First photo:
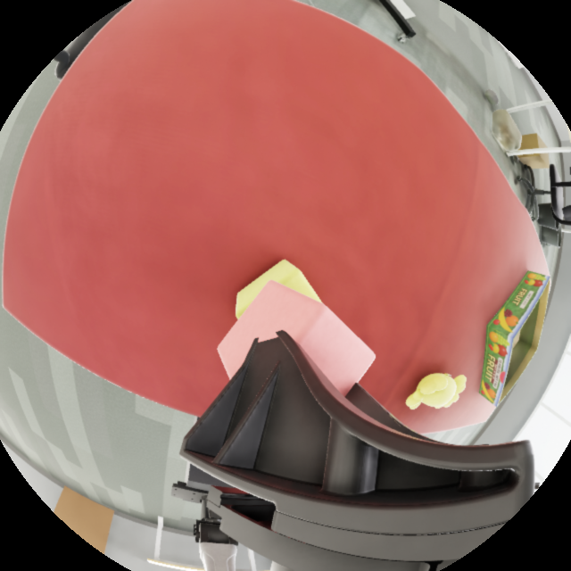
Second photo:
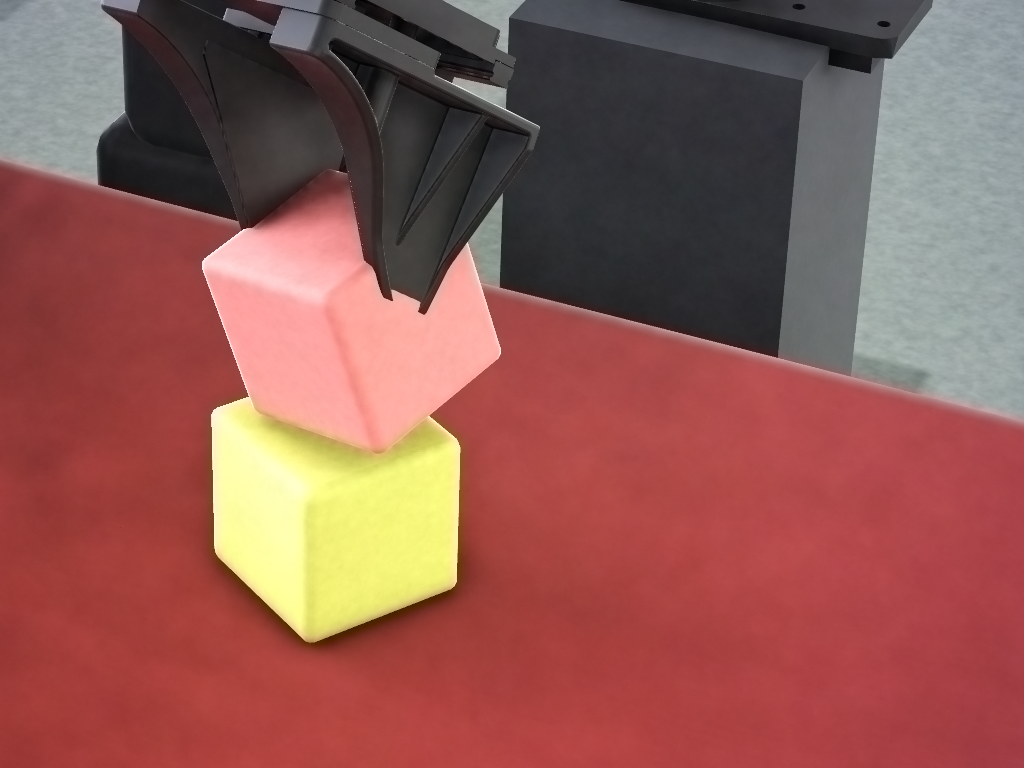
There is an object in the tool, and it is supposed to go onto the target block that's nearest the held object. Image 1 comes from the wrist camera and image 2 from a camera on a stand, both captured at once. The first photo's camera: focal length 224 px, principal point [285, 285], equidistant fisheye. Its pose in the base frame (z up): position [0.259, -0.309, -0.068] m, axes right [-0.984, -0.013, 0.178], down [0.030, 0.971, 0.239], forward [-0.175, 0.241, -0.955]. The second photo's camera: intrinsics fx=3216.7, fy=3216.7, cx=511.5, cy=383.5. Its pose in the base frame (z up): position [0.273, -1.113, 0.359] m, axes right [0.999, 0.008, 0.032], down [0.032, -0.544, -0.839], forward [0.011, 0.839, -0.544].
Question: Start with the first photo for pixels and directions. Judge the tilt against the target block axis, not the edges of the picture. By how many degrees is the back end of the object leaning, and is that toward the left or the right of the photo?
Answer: 16°, toward the right.
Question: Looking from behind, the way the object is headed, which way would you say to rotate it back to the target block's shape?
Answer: Clockwise.
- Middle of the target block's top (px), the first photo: [289, 321]
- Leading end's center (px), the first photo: [273, 335]
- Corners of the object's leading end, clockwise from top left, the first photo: [269, 278], [321, 323], [277, 380], [215, 347]
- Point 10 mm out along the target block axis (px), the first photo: [292, 327]
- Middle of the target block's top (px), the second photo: [334, 423]
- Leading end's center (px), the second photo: [378, 385]
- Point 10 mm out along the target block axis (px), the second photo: [334, 398]
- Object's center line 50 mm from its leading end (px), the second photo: [335, 258]
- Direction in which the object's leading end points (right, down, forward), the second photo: [0.25, 0.81, 0.54]
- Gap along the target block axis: 12.3 mm
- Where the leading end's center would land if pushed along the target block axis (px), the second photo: [378, 417]
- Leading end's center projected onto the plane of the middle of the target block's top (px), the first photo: [271, 328]
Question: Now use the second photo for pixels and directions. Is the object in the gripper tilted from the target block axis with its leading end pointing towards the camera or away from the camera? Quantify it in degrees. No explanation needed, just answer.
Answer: 0°
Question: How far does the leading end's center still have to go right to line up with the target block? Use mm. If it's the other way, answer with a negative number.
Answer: -14.3
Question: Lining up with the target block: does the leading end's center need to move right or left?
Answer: Left
